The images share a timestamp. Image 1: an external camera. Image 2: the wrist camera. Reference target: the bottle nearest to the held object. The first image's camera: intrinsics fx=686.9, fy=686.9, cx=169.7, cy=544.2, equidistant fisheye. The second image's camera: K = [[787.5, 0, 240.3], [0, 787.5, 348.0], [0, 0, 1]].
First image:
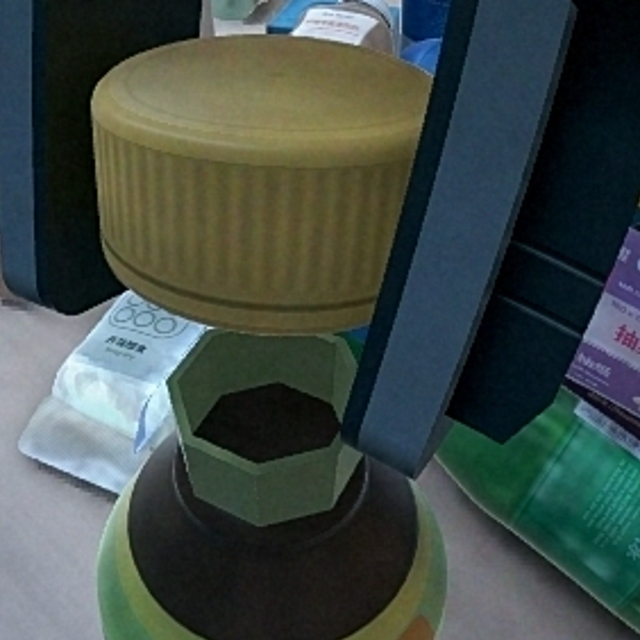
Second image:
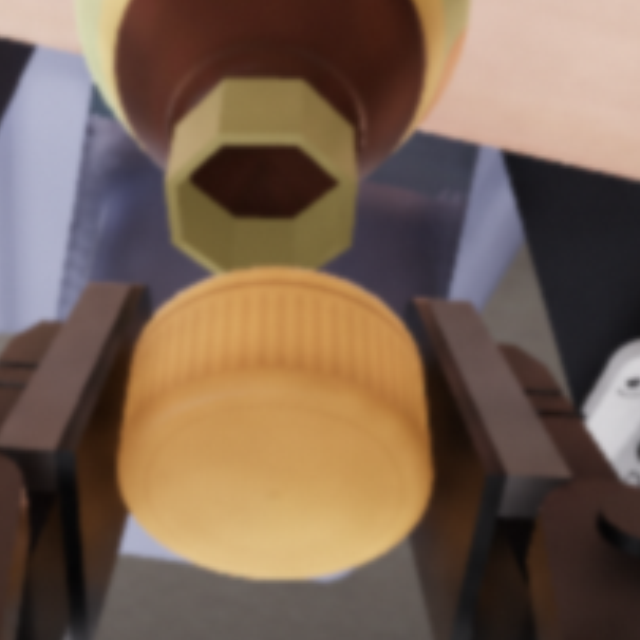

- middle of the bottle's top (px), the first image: (267, 386)
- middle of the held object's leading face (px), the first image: (273, 236)
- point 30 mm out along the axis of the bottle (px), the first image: (255, 189)
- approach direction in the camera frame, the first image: [0.14, 0.44, 0.89]
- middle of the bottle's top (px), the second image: (260, 215)
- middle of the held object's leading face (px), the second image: (275, 379)
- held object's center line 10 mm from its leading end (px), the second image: (273, 446)
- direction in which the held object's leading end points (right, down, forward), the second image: [0.05, -0.65, 0.76]
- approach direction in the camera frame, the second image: [0.05, -0.75, 0.66]
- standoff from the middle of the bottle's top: 26.5 mm
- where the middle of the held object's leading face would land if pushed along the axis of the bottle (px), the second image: (280, 226)
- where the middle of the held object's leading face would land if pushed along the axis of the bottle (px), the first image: (279, 405)
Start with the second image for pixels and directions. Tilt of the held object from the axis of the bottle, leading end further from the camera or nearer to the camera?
further
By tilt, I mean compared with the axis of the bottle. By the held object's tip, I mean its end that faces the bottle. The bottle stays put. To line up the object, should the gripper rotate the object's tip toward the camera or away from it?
Rotate the tip 8° toward the camera.
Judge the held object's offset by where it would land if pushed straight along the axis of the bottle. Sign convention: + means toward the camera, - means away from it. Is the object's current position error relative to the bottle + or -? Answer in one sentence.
The error is -.
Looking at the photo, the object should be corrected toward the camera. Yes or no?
Yes
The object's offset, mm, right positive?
2.7 mm
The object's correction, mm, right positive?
-2.7 mm
